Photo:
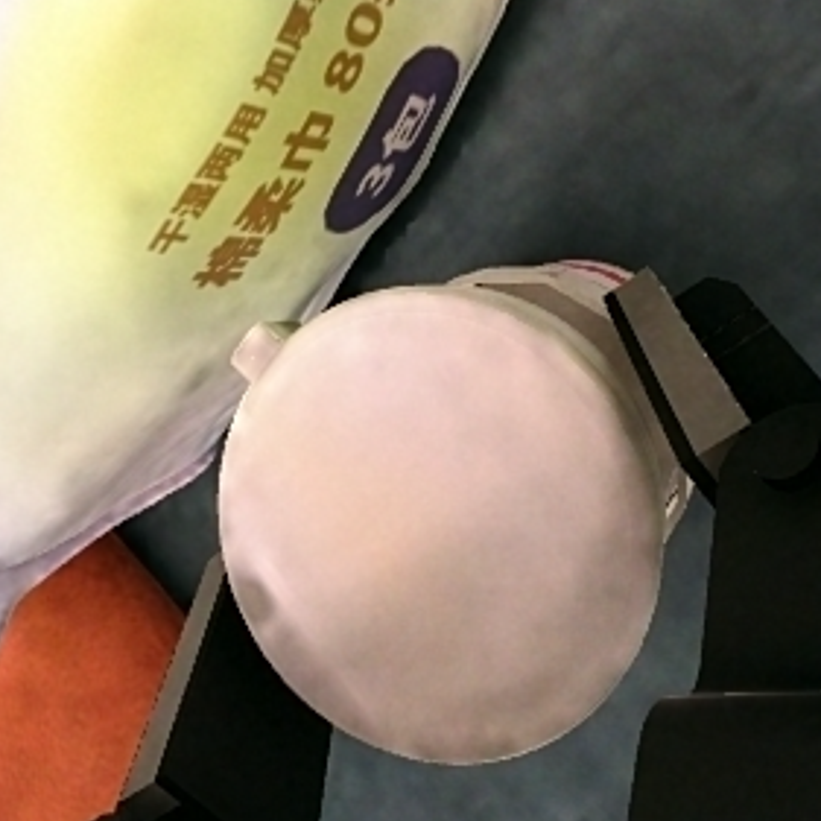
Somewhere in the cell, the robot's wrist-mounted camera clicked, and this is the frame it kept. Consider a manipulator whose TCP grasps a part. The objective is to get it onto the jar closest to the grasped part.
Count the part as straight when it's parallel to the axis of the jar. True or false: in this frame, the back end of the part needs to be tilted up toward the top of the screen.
False
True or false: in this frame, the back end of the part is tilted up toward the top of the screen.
True
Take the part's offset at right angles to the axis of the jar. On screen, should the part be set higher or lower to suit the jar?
higher
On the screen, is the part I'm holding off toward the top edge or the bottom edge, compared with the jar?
bottom
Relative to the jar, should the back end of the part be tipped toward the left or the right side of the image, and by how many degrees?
Toward the left side, 6 degrees
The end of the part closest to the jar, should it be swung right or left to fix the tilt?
It should be swung right.
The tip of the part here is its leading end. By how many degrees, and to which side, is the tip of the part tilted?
6° to the left
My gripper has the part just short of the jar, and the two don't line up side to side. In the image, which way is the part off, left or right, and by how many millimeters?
Left, 1.6 mm
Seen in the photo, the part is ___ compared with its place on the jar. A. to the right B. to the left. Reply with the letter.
B
